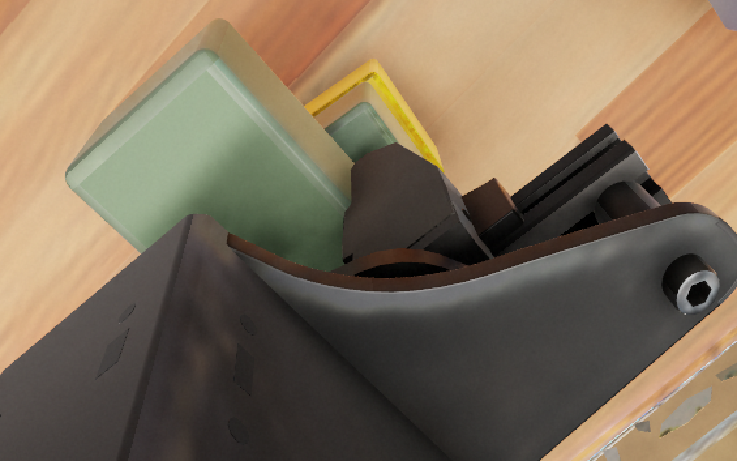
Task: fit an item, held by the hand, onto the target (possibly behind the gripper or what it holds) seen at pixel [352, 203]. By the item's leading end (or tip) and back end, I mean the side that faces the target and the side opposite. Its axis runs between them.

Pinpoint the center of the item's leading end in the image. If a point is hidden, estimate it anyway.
(326, 246)
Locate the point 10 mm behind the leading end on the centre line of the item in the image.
(327, 268)
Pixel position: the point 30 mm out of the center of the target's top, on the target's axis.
(348, 255)
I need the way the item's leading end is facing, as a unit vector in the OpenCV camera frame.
[-0.09, -0.44, 0.89]
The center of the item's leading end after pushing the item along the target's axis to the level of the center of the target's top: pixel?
(328, 232)
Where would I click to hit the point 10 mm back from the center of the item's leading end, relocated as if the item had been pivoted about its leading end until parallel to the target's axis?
(323, 264)
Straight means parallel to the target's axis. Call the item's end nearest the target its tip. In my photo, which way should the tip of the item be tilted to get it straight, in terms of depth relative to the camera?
Away from the camera
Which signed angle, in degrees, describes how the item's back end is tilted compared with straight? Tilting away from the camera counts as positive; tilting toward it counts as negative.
+5°
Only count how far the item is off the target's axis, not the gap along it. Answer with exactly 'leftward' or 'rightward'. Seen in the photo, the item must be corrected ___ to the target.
rightward
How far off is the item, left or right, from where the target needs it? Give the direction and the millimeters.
4.1 mm left
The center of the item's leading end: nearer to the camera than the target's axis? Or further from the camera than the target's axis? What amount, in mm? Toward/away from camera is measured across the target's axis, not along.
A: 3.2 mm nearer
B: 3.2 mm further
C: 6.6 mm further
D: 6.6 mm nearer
C
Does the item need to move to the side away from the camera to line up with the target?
No
